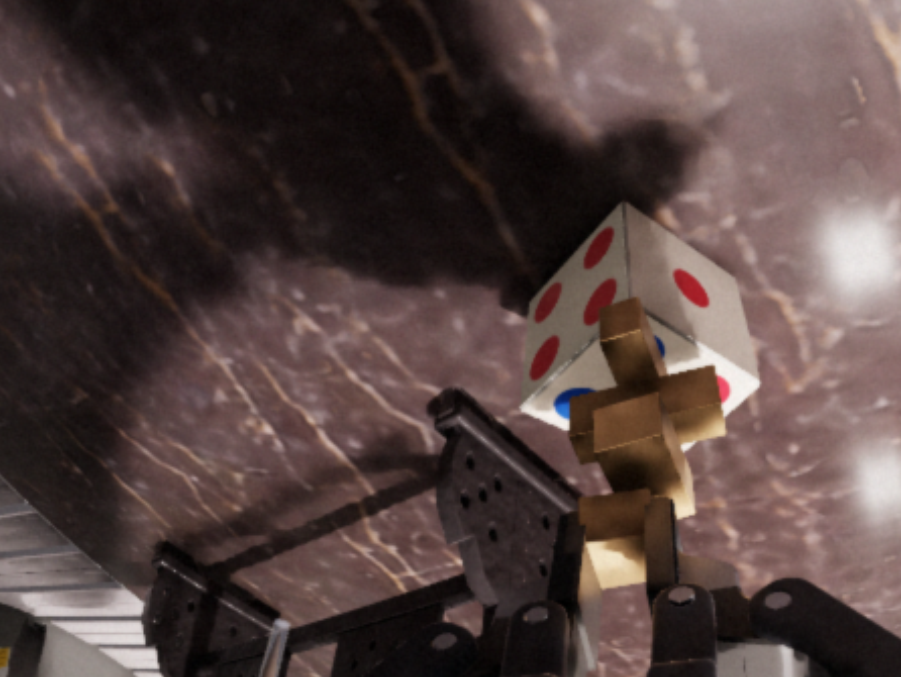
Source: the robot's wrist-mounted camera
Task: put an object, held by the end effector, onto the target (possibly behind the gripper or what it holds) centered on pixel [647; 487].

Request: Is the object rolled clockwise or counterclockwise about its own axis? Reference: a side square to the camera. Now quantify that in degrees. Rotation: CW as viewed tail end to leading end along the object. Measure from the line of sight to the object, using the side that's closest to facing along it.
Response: Counterclockwise, 11°

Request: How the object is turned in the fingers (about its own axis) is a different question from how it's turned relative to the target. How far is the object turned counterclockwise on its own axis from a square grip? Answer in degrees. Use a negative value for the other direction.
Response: 3

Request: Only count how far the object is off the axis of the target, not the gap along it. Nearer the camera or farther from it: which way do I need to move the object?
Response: Nearer the camera.

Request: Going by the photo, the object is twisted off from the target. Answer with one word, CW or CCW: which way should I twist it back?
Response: CCW

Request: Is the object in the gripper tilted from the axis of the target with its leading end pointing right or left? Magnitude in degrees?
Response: Left, 1°

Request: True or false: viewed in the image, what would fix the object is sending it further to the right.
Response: True

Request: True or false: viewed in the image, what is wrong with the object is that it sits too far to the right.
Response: False
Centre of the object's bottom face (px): [622, 515]
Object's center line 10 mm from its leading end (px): [623, 546]
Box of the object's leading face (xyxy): [577, 484, 663, 544]
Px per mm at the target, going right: 3.9
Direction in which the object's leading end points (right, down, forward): [0.03, -0.55, 0.83]
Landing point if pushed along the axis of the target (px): [621, 497]
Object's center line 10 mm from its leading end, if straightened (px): [622, 548]
